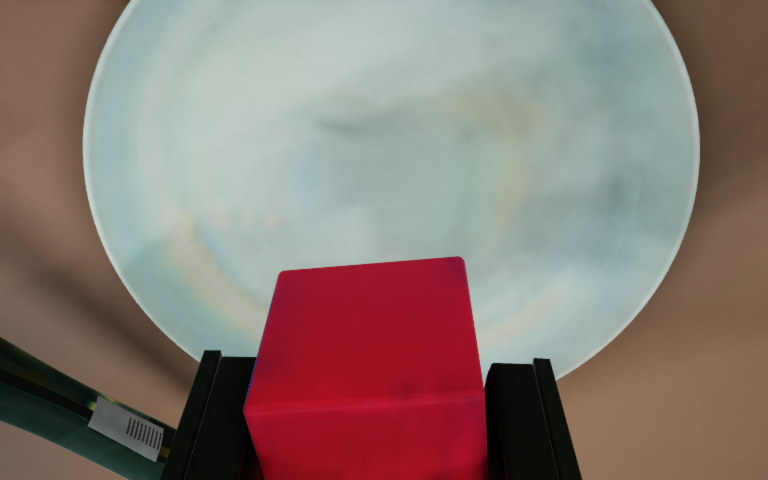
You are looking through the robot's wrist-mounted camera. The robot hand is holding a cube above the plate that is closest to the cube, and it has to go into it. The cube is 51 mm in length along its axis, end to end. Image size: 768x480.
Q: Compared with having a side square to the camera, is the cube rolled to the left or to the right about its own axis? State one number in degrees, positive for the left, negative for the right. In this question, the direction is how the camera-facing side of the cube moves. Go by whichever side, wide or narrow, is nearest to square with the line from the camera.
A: +8

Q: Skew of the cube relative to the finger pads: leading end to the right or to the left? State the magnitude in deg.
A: 0 deg

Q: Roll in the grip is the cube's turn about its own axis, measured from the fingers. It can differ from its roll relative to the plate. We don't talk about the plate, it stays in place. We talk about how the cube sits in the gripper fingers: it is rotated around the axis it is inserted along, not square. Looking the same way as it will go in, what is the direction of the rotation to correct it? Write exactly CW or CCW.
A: CW

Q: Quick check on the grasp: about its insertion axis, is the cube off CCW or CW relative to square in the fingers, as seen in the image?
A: CCW

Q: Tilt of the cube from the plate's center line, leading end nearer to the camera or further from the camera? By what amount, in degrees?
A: Further, 1 deg

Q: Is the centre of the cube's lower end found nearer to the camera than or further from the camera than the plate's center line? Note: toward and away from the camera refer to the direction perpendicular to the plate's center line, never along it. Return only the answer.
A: Further

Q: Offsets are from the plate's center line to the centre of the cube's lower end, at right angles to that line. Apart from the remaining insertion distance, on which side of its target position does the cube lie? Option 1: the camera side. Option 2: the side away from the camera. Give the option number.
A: 2

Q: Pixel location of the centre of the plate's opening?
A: (388, 216)

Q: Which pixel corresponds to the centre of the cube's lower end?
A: (380, 331)

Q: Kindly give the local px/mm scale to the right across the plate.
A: 3.3

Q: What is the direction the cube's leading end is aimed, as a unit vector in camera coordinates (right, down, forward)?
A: [0.02, -0.53, 0.85]

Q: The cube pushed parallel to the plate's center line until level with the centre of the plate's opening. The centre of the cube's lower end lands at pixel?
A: (382, 270)
